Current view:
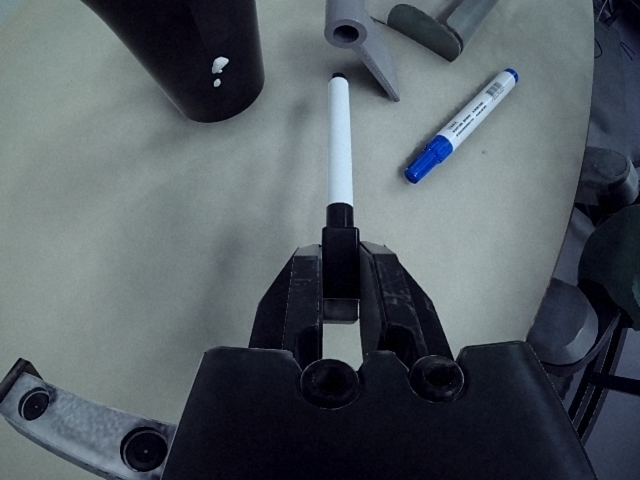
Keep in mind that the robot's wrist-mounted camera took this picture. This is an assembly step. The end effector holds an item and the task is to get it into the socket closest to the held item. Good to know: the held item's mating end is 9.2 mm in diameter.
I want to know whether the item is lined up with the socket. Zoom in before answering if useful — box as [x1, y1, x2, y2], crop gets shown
[220, 0, 400, 180]
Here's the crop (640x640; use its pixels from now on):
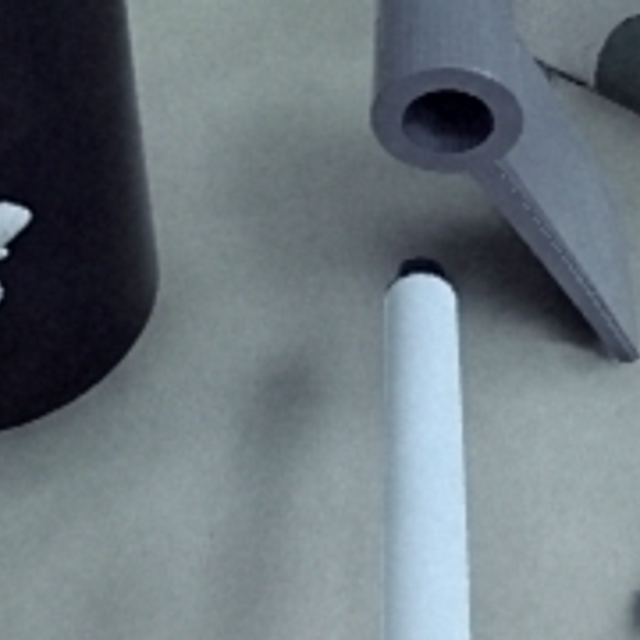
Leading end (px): (419, 276)
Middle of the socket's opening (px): (447, 122)
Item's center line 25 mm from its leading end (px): (422, 402)
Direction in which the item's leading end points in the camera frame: [0.02, -0.93, 0.37]
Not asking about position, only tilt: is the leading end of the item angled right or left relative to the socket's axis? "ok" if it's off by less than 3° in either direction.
ok
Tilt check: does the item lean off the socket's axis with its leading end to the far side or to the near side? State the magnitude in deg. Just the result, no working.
11° to the far side
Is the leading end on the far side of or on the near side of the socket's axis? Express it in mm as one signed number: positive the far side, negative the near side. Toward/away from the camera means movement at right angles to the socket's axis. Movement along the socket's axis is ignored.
15.4
